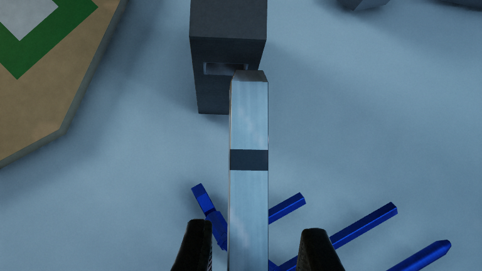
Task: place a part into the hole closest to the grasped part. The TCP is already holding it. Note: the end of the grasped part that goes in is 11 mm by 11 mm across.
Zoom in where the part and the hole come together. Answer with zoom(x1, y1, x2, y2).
zoom(150, 0, 370, 220)
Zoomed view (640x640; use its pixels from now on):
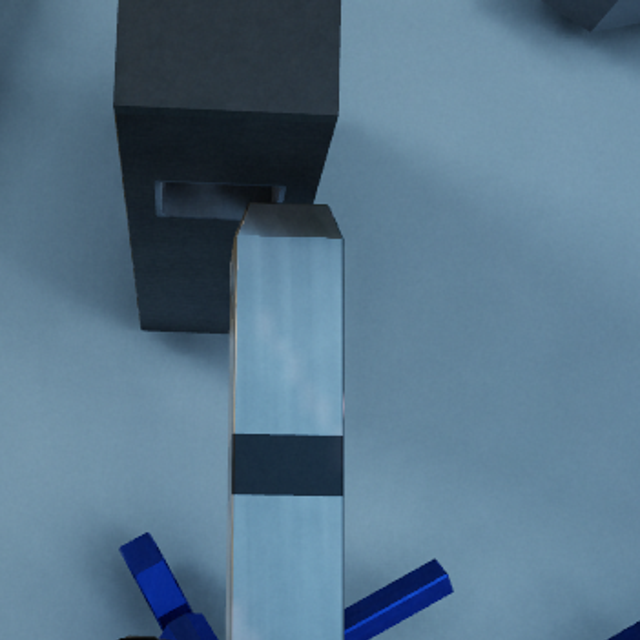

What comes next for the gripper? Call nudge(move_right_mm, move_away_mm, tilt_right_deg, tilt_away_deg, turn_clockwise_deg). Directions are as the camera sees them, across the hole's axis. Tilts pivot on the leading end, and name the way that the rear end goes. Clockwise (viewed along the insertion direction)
nudge(-7.2, 8.7, -1, 1, -1)
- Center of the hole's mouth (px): [219, 201]
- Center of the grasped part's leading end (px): [285, 214]
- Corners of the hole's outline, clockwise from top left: [159, 181], [280, 187], [273, 220], [161, 215]
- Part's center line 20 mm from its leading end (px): [284, 404]
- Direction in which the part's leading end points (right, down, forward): [0.01, -0.98, 0.18]
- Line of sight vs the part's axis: 73.1°
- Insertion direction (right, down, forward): [0.03, -0.98, 0.17]
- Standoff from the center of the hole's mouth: 0.37 cm
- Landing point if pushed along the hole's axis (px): [286, 180]
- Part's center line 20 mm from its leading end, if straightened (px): [280, 404]
